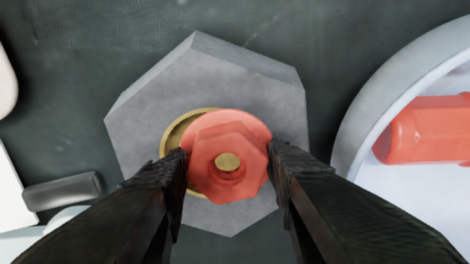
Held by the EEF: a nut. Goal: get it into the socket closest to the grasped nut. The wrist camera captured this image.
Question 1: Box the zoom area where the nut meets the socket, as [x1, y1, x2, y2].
[140, 20, 380, 260]
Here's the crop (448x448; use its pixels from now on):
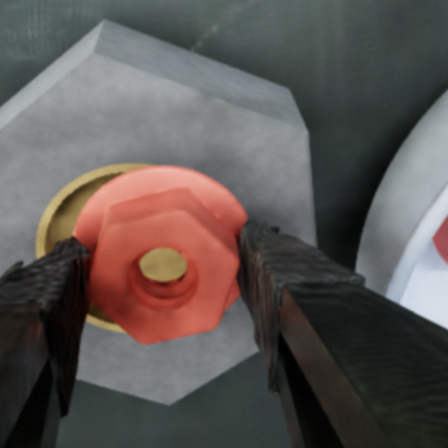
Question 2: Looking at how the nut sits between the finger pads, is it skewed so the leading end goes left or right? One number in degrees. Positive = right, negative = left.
1
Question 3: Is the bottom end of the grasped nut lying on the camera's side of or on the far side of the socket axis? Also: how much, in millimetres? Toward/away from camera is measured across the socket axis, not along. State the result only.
Camera's side, 8.0 mm
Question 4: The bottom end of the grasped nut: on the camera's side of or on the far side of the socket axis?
Camera's side
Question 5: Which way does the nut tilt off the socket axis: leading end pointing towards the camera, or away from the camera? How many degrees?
Away, 7°
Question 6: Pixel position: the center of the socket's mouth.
[136, 253]
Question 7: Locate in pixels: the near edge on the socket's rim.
[140, 171]
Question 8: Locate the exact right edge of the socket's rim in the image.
[227, 259]
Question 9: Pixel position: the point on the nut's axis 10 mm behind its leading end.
[162, 273]
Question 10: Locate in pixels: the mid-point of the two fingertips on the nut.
[163, 243]
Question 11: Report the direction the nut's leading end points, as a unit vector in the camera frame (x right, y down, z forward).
[-0.01, -0.36, 0.93]
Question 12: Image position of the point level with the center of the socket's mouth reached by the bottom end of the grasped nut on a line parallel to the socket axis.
[164, 222]
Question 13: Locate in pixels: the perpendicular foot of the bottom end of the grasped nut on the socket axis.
[133, 283]
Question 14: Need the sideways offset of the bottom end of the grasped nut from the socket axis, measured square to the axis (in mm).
9.6 mm
